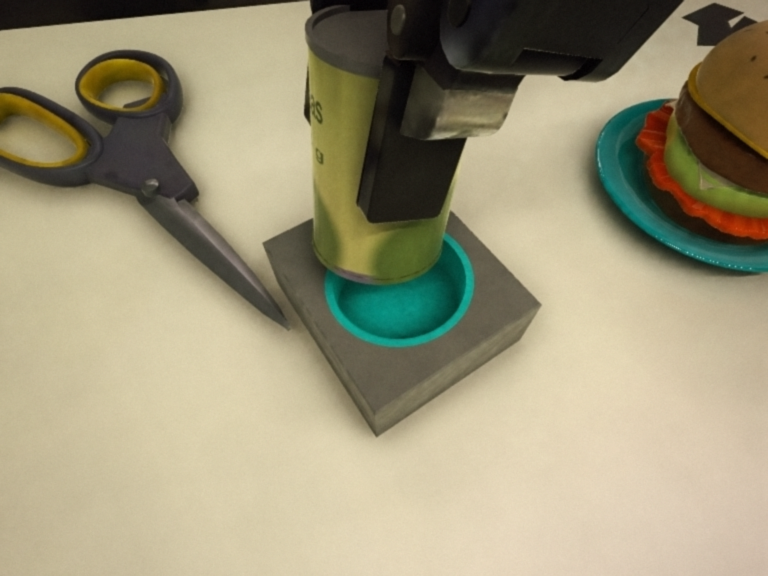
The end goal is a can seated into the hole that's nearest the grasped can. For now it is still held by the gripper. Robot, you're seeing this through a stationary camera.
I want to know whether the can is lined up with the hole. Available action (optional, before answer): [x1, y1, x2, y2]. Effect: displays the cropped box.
[260, 190, 520, 450]
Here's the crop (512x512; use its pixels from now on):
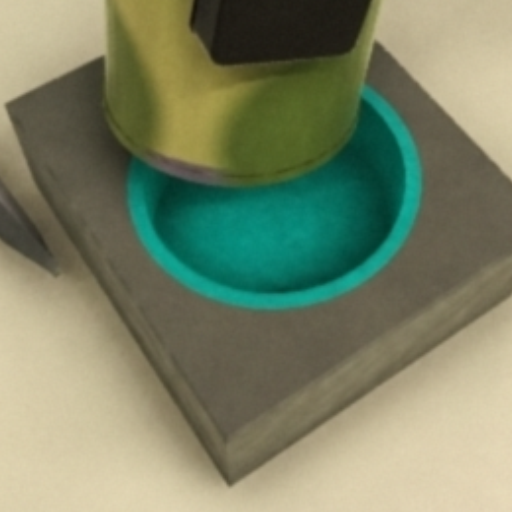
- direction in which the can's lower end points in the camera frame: [-0.08, 0.68, 0.73]
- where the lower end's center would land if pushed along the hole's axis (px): [233, 114]
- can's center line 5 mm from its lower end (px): [234, 72]
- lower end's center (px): [232, 95]
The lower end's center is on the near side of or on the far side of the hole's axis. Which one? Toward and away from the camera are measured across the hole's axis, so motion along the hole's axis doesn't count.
far side
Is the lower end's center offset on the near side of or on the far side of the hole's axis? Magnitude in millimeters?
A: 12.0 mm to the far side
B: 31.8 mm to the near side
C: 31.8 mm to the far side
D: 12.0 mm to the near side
A
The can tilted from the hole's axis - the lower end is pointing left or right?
left
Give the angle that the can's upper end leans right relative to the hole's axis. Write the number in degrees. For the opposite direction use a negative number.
5
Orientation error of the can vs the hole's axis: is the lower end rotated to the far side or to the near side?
near side
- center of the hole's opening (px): [274, 173]
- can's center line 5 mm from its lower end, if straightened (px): [232, 76]
